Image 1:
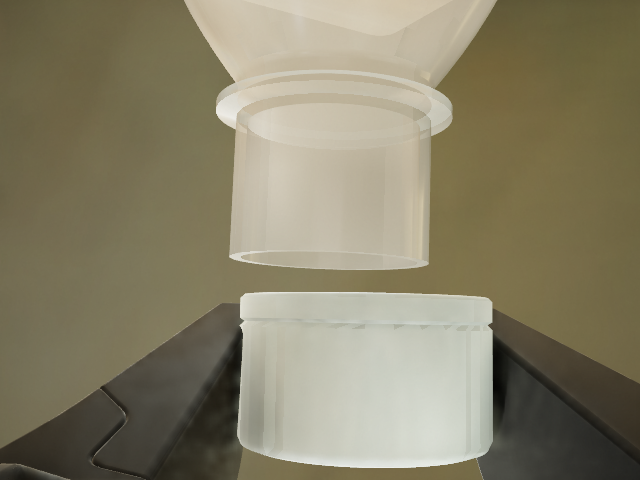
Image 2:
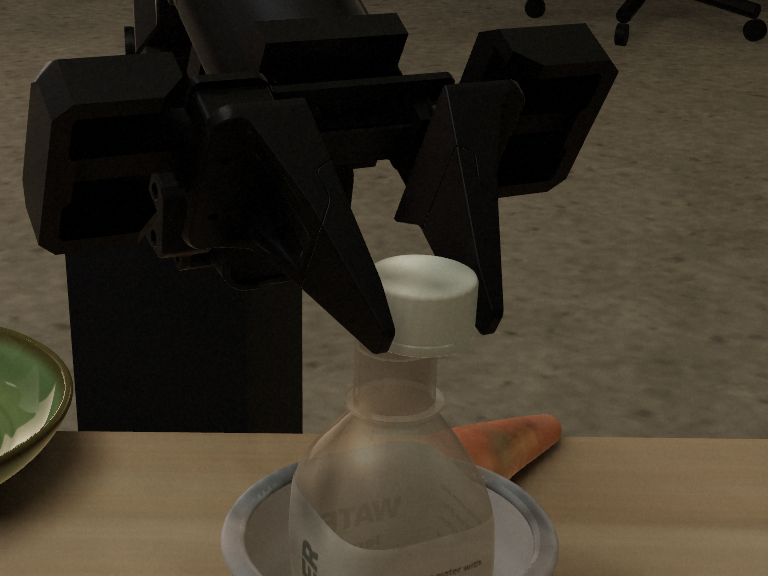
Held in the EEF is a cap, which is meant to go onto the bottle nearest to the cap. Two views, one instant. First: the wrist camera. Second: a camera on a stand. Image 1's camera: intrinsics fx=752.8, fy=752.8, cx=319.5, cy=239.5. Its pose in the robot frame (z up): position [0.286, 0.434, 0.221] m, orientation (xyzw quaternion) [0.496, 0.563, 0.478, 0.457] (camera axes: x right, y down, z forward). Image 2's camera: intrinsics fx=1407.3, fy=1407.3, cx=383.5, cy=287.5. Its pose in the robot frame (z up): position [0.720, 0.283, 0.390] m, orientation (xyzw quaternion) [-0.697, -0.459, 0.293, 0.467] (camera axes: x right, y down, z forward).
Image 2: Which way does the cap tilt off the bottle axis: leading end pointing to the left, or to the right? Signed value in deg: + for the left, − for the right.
2

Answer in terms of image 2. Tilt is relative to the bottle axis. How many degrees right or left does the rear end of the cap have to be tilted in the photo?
2° left.

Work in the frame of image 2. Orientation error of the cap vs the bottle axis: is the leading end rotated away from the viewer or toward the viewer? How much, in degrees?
0°

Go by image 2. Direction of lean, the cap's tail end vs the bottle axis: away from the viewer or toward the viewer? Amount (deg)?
0°

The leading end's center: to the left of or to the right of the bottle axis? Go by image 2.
right

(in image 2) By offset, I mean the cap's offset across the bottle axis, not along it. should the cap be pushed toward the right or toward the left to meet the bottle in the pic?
toward the left

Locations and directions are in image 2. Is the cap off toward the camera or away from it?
toward

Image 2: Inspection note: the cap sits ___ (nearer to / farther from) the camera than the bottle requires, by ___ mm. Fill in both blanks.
Nearer to, 1.4 mm
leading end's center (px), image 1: [365, 296]
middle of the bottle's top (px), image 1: [328, 261]
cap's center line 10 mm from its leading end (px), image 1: [364, 374]
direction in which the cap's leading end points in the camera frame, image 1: [0.02, -0.99, 0.10]
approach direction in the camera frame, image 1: [0.04, -0.99, 0.12]
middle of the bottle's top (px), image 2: [396, 343]
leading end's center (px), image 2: [419, 333]
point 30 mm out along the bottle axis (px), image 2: [398, 248]
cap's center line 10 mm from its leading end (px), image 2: [421, 302]
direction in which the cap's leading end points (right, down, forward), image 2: [-0.05, 0.92, 0.40]
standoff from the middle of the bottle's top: 4.0 mm
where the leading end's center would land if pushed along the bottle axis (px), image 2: [418, 345]
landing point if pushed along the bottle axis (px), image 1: [366, 266]

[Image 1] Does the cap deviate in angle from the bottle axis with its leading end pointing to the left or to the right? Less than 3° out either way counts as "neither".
neither
